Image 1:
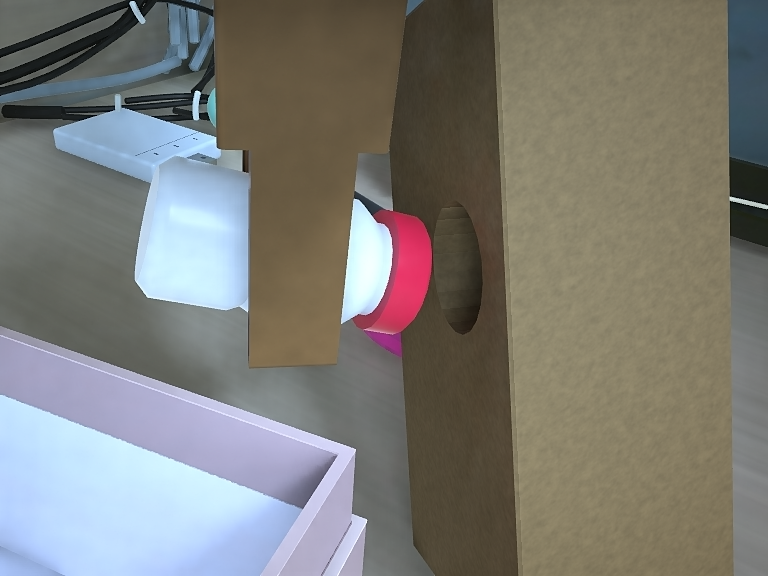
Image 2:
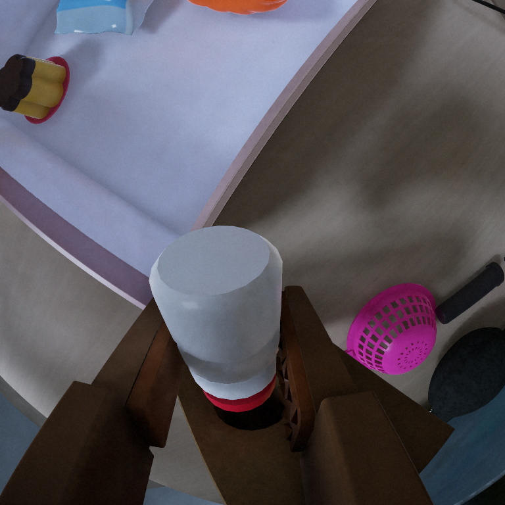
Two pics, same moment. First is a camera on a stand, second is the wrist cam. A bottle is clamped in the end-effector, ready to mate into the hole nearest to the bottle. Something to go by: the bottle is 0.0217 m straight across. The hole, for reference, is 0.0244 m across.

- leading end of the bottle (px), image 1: (405, 276)
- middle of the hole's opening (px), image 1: (455, 267)
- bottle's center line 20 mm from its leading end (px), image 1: (297, 254)
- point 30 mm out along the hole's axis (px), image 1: (292, 281)
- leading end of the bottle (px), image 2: (238, 379)
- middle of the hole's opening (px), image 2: (252, 398)
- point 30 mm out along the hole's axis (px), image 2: (243, 321)
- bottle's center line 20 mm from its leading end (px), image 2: (229, 341)
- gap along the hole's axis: 1.1 cm
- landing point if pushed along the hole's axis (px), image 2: (242, 401)
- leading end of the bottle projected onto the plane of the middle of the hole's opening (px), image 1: (462, 271)
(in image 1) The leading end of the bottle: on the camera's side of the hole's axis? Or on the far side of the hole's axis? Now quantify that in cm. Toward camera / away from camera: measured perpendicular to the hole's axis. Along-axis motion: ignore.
0.3 cm to the camera's side
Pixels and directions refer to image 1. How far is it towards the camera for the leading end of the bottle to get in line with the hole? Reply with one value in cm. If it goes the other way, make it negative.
-0.3
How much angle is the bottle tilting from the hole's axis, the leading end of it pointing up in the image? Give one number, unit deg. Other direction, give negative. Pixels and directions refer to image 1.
-15
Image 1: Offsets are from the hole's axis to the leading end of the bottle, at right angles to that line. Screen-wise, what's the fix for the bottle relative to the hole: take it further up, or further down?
Take it further up on the screen.
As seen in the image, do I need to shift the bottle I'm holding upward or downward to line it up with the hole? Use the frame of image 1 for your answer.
upward
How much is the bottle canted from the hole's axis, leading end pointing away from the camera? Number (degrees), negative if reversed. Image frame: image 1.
9
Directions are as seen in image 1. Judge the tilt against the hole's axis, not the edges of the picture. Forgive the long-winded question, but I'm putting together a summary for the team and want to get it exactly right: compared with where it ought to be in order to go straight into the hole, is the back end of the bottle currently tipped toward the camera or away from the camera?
Toward
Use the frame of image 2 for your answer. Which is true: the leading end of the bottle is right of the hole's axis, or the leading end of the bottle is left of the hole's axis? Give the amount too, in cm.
0.3 cm left
